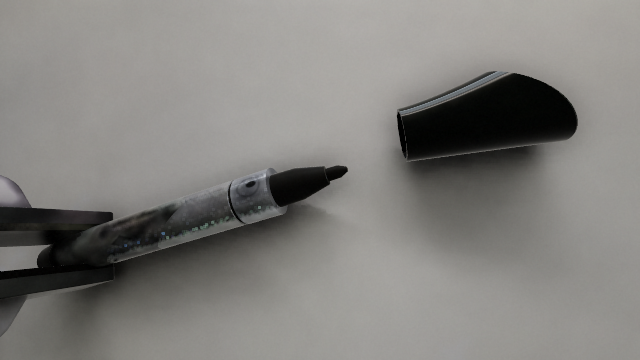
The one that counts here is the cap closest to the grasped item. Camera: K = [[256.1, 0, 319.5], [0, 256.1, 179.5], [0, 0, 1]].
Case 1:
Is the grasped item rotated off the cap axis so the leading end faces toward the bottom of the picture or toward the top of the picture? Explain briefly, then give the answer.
Leading end at (348, 168)
50 mm back along its center line: (208, 212)
If it were straight, that would be at (206, 194)
The difference has a component of 17.4 px toward the bottom of the picture
At about 2.89 px/mm, that's 17.4 / 2.89 = 6.0 mm
Its tail end leans asin(6.0 / 50) = 7° that way, so its leading end points toward the top of the picture
Final answer: up

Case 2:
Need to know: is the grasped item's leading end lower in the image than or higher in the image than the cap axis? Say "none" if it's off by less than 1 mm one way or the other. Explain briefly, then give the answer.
Leading end at (348, 168), cap at (401, 135)
Gap along the axis ≈ 17.2 mm
Pushed straight in, it lands at (406, 157)
Its miss has a component of 22.8 px toward the bottom of the picture
Scale that way ≈ 3.43 px/mm
Offset = 22.8 / 3.43 = 6.6 mm
Final answer: lower
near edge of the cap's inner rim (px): (404, 133)
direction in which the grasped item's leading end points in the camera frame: [0.94, -0.29, -0.19]
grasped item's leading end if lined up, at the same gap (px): (344, 147)
